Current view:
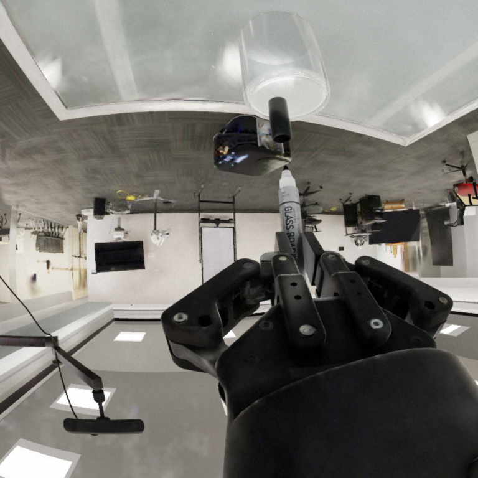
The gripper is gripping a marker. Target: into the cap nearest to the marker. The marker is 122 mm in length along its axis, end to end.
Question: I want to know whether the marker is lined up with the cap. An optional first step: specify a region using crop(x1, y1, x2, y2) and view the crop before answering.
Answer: crop(220, 110, 320, 210)
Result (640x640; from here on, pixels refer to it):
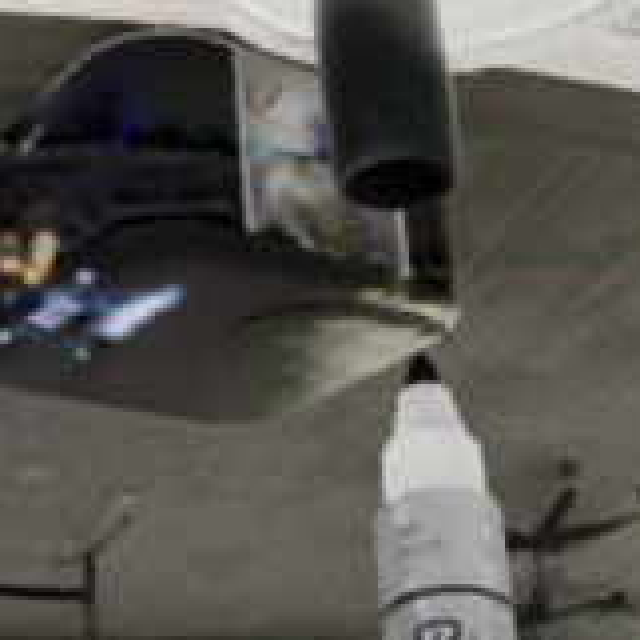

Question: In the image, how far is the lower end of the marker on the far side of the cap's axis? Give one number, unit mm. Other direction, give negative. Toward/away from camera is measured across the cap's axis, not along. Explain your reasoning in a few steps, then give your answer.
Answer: Leading end at [419, 355], cap at [398, 183]
Gap along the axis ≈ 20.1 mm
Pushed straight in, it lands at [404, 217]
Its miss has a component of 34.5 px further from the camera
Scale that way ≈ 3.52 px/mm
Offset = 34.5 / 3.52 = 9.8 mm
Final answer: +9.8

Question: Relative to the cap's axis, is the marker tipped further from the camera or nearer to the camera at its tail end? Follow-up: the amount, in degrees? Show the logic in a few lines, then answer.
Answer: If it were straight, the marker would be seen about 68° from end-on
It's seen about 55° from end-on
Its tail end leans 68 - 55 = 13° nearer to the camera, so its leading end points further from the camera
Final answer: 13° nearer
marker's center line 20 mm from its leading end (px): [434, 489]
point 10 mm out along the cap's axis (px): [406, 253]
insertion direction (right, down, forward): [-0.04, -0.99, 0.10]
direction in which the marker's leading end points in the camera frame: [-0.01, -0.95, 0.31]
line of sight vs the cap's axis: 62°
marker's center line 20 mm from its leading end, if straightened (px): [433, 503]
